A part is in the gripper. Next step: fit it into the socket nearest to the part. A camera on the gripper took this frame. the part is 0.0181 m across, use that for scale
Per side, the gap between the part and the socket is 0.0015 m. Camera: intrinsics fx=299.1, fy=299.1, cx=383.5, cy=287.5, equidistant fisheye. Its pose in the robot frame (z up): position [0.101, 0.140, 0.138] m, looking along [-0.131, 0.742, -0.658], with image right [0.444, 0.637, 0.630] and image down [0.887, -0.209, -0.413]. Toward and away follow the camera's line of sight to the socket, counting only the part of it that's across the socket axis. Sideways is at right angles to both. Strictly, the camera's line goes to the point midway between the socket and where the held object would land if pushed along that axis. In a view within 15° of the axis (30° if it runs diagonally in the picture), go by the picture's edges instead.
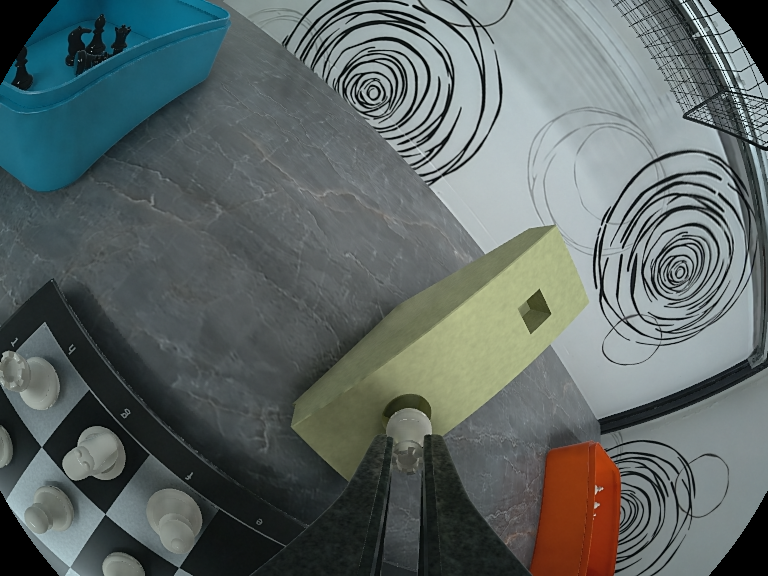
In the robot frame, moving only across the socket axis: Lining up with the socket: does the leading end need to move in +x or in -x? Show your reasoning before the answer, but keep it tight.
Move right ≈ 1.2 mm, along [0.01, 0.75, 0.66]
Move away from the camera ≈ -3.5 mm, along [0.96, 0.18, -0.22]
x: 1.2 × 0.01 + -3.5 × 0.96 = -3.3 mm
Answer: -x

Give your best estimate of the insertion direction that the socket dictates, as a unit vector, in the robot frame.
[-0.28, 0.63, -0.72]

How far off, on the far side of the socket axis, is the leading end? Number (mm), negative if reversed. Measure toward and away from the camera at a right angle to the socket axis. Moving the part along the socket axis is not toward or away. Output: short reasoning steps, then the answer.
Leading end at (409, 426), socket at (407, 416)
Gap along the axis ≈ 2.5 mm
Pushed straight in, it lands at (407, 423)
Its miss has a component of 6.9 px away from the camera
Scale that way ≈ 1.96 px/mm
Offset = 6.9 / 1.96 = 3.5 mm
Answer: +3.5

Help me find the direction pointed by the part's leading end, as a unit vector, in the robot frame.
[-0.08, 0.80, -0.60]

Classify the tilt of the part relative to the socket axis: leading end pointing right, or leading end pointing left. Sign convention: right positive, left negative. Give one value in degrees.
+12

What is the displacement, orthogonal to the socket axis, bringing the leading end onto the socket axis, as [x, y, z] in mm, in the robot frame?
[-3.4, 0.3, 1.5]

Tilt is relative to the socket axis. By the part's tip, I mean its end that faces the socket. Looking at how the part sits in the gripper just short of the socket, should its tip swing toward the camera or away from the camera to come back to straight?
Its tip should swing 11° toward the camera.
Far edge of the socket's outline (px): (416, 434)
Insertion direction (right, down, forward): [-0.17, -0.08, 0.98]
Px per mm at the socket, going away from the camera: 2.0
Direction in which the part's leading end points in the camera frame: [0.10, 0.01, 1.00]
